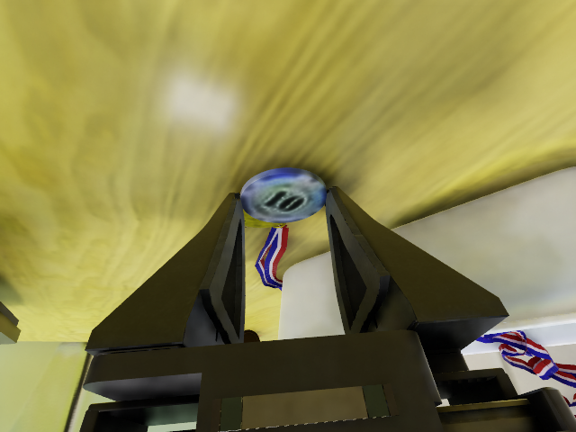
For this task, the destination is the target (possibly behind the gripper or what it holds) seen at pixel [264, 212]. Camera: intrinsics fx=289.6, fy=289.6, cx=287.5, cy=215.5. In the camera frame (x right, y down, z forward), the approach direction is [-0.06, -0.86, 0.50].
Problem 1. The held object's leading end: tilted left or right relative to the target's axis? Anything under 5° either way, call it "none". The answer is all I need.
none
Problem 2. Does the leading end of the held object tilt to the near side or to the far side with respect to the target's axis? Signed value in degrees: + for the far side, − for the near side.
+1.1
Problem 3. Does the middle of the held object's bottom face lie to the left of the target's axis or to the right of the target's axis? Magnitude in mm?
10 mm right
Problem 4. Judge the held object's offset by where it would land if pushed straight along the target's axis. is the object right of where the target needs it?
yes
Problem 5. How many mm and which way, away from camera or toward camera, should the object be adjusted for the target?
17 mm away from the camera.
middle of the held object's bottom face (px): [283, 195]
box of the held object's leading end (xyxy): [240, 167, 326, 218]
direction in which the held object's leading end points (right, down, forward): [-0.08, -0.85, 0.52]
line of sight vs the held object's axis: 54.6°
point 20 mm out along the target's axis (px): [265, 248]
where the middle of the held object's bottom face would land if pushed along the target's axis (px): [283, 193]
